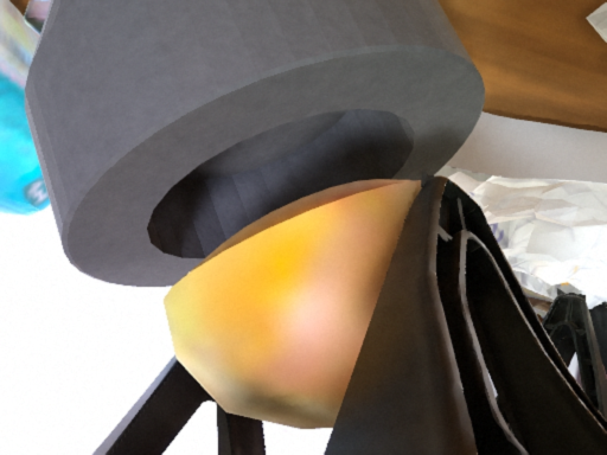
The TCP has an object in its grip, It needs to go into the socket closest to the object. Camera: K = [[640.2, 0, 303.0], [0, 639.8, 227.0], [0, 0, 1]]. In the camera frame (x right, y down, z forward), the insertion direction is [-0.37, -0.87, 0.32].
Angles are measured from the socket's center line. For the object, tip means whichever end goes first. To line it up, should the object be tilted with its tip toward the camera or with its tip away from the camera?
Tilt it 4° with its tip away from the camera.

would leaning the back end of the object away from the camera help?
no

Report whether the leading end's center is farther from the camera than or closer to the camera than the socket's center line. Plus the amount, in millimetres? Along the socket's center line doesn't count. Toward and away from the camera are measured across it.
10 mm closer

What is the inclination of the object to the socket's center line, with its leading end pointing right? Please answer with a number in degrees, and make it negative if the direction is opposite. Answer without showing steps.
-2

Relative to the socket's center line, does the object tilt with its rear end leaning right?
Yes
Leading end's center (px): [297, 235]
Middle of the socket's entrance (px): [285, 194]
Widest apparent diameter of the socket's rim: 286 px
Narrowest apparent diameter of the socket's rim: 110 px
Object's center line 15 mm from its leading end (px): [326, 298]
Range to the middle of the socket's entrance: 15.2 cm
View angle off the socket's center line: 68°
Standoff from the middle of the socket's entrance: 14 mm
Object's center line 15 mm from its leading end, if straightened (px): [323, 298]
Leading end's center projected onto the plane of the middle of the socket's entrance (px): [274, 180]
